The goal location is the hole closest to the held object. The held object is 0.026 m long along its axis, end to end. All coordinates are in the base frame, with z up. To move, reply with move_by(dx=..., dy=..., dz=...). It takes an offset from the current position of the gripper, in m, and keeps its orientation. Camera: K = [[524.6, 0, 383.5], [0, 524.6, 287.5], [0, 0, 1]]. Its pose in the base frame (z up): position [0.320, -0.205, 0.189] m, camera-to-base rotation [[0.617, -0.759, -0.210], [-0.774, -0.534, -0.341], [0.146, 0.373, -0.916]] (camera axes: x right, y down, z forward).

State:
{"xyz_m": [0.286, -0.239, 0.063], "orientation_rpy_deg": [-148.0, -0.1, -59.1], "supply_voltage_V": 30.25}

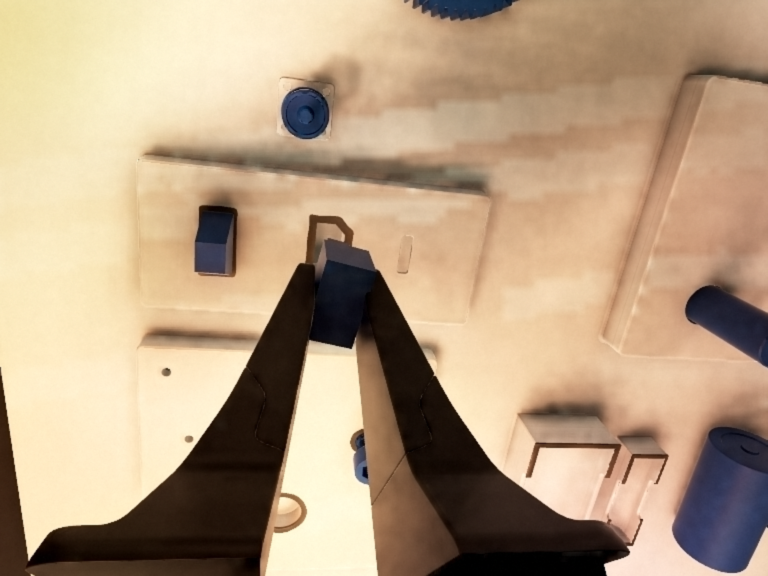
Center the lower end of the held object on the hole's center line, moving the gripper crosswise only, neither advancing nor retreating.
move_by(dx=-0.004, dy=-0.004, dz=0.000)
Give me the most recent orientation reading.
[-148.0, -0.1, -59.1]
